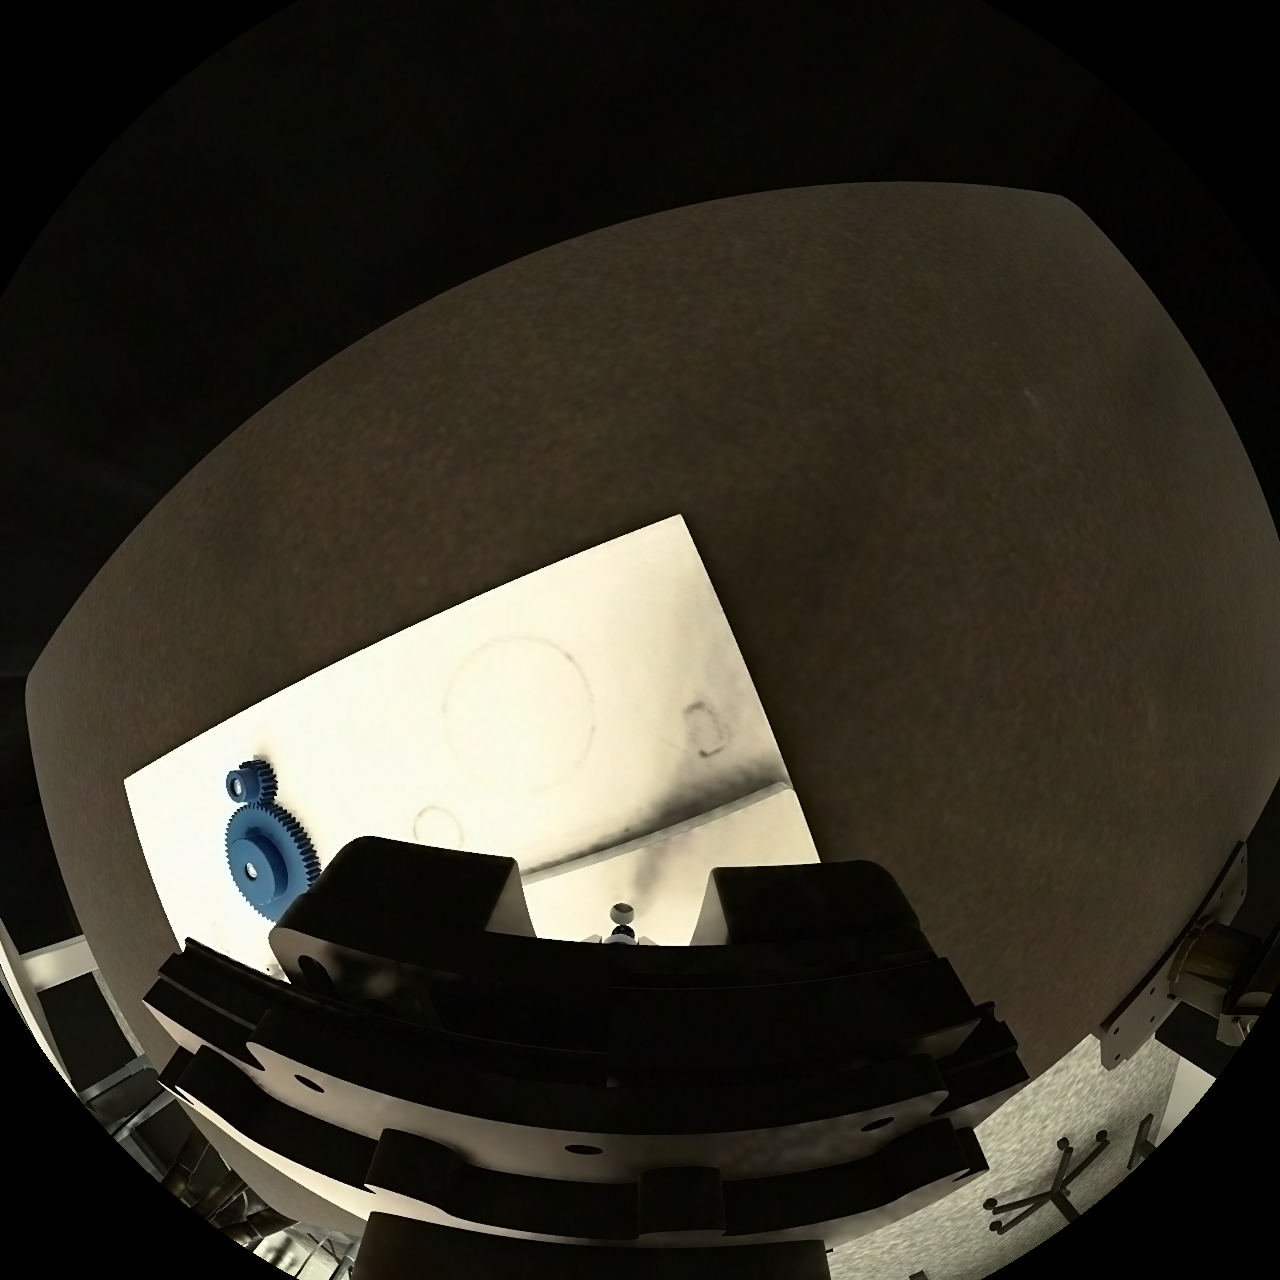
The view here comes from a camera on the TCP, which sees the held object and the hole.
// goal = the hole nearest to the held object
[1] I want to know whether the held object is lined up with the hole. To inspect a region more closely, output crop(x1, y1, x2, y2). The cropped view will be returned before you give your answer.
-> crop(580, 870, 680, 970)
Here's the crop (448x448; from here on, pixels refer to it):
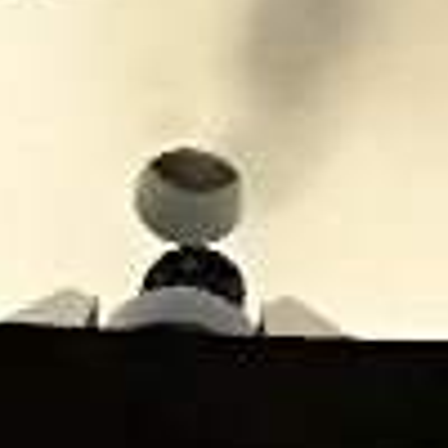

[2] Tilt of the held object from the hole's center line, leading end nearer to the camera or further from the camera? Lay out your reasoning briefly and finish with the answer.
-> Leading end at (194, 290)
10 mm back along its center line: (185, 332)
If it were straight, that would be at (184, 350)
The difference has a component of 16.7 px nearer to the camera
At about 11.23 px/mm, that's 16.7 / 11.23 = 1.5 mm
Its tail end leans asin(1.5 / 10) = 9° that way, so its leading end points further from the camera
Answer: further

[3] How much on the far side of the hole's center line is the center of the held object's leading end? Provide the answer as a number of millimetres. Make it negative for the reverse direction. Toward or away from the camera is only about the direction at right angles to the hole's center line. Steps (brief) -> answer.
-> Leading end at (194, 290), hole at (189, 198)
Gap along the axis ≈ 12.5 mm
Pushed straight in, it lands at (204, 224)
Its miss has a component of 23.3 px further from the camera
Scale that way ≈ 10.39 px/mm
Offset = 23.3 / 10.39 = 2.2 mm
Answer: 2.2

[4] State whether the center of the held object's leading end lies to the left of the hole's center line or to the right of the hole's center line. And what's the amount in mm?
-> 1.6 mm right
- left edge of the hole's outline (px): (133, 189)
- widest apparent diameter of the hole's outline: 112 px
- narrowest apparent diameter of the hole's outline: 96 px
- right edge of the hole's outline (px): (245, 206)
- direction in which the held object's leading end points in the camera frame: [0.03, 0.26, 0.97]
